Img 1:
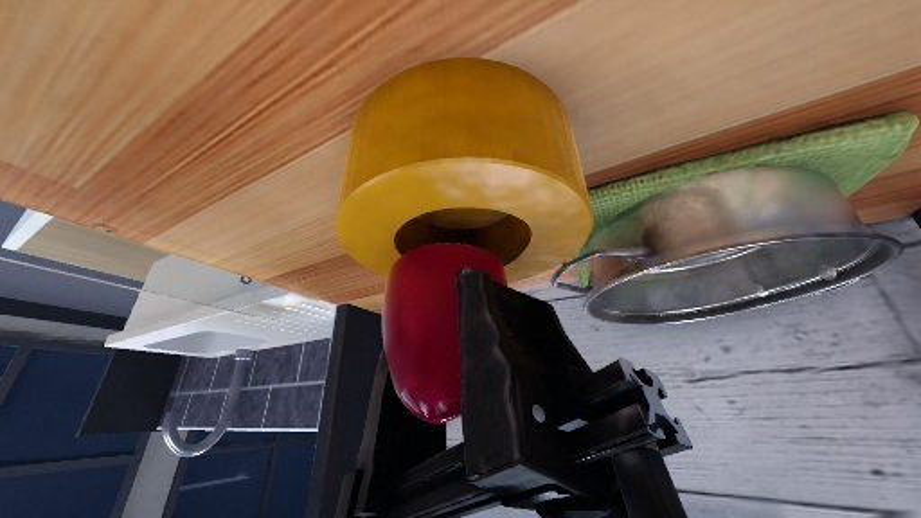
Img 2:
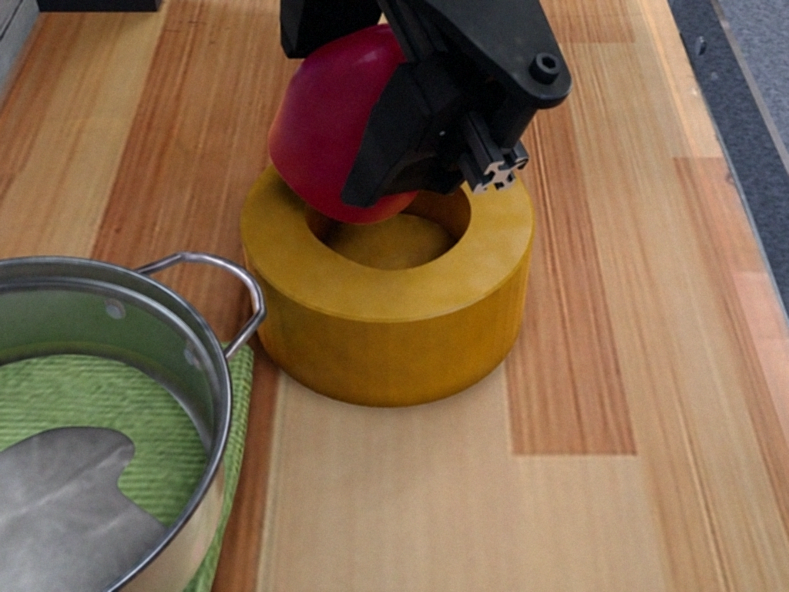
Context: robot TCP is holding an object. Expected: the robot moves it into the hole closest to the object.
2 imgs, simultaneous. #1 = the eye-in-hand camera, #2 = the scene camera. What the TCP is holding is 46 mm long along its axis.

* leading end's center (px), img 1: [448, 287]
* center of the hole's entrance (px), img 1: [464, 246]
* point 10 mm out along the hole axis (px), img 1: [464, 276]
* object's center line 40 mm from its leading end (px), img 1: [450, 404]
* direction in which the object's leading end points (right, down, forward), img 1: [-0.05, -0.69, 0.72]
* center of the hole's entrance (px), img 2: [387, 211]
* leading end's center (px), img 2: [346, 158]
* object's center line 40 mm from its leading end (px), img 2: [389, 50]
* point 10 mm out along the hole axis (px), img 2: [387, 181]
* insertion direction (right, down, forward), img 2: [0.00, 0.69, 0.73]
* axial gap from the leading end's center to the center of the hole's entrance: 8 mm
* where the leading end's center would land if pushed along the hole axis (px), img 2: [347, 180]
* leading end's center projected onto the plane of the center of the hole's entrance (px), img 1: [447, 267]

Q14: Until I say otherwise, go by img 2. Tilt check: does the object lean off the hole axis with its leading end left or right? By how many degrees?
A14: left, 16°

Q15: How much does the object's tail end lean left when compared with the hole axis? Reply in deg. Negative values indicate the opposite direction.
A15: -16

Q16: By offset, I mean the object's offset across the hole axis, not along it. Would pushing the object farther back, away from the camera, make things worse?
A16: Yes

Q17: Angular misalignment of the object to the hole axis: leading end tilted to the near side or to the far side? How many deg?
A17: far side, 12°

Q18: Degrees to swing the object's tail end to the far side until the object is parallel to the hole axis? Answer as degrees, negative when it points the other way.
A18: 12

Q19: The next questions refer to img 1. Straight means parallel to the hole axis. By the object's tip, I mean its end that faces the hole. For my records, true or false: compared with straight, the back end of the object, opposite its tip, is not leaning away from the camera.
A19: True

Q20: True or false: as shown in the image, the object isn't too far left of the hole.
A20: False

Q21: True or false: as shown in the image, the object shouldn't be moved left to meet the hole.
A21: True
